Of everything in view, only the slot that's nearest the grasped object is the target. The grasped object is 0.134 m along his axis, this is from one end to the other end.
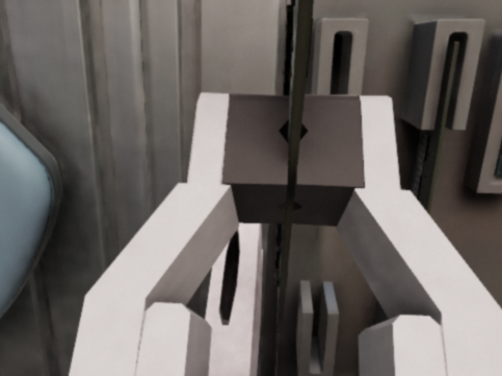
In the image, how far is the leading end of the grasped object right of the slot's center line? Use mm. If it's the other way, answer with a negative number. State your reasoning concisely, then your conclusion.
Leading end at [280, 284], slot at [230, 272]
Gap along the axis ≈ 1.0 mm
Pushed straight in, it lands at [280, 285]
Its miss has a component of 48.6 px right
Scale that way ≈ 3.16 px/mm
Offset = 48.6 / 3.16 = 15.4 mm
Answer: 15.4
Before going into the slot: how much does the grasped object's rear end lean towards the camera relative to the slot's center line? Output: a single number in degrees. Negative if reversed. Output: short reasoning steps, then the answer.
If it were straight, the grasped object would be seen about 27° from end-on
It's seen about 25° from end-on
Its rear end leans 27 - 25 = 2° towards the camera, so its leading end points away from the camera
Answer: 2
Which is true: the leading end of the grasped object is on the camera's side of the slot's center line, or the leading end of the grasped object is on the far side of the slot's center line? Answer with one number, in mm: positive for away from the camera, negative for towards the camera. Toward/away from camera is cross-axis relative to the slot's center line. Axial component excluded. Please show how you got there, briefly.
Leading end at [280, 284], slot at [230, 272]
Gap along the axis ≈ 1.0 mm
Pushed straight in, it lands at [280, 285]
Its miss has a component of 15.1 px towards the camera
Scale that way ≈ 2.86 px/mm
Offset = 15.1 / 2.86 = 5.3 mm
Answer: -5.3
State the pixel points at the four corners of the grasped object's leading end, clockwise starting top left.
[279, 241], [283, 241], [281, 333], [276, 333]
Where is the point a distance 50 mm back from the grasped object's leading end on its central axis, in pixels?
[286, 185]
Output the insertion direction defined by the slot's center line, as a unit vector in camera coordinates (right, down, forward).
[0.03, 0.62, 0.79]
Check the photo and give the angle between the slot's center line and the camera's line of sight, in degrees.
28°
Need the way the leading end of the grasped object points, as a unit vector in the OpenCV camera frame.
[0.03, 0.59, 0.81]
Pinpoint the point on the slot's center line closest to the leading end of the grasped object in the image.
[230, 271]
